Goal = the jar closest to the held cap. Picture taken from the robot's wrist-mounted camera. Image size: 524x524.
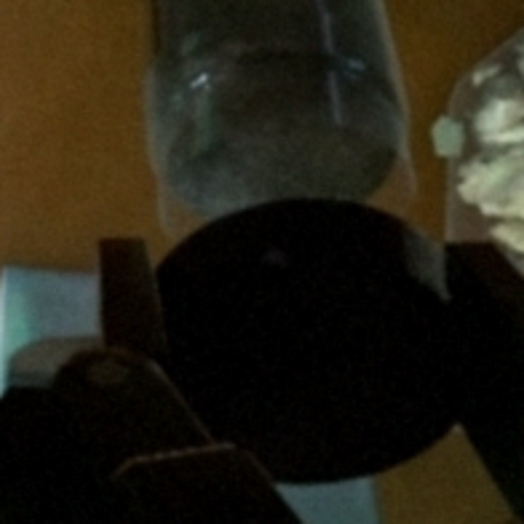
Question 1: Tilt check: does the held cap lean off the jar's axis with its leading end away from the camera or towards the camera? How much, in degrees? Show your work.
If it were straight, the held cap would be seen about 59° from end-on
It's seen about 46° from end-on
Its rear end leans 59 - 46 = 13° towards the camera, so its leading end points away from the camera
So: 13° away
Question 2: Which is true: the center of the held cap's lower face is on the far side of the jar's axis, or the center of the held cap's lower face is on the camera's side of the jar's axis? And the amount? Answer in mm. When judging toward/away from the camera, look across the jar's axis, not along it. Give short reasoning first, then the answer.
Leading end at (297, 316), jar at (279, 164)
Gap along the axis ≈ 29.5 mm
Pushed straight on, it lands at (275, 156)
Its miss has a component of 8.4 px towards the camera
Scale that way ≈ 3.92 px/mm
Offset = 8.4 / 3.92 = 2.1 mm
So: 2.1 mm to the camera's side
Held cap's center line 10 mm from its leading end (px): (305, 369)
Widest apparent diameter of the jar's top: 232 px
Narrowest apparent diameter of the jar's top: 141 px
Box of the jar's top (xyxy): [167, 87, 396, 230]
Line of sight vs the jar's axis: 52°
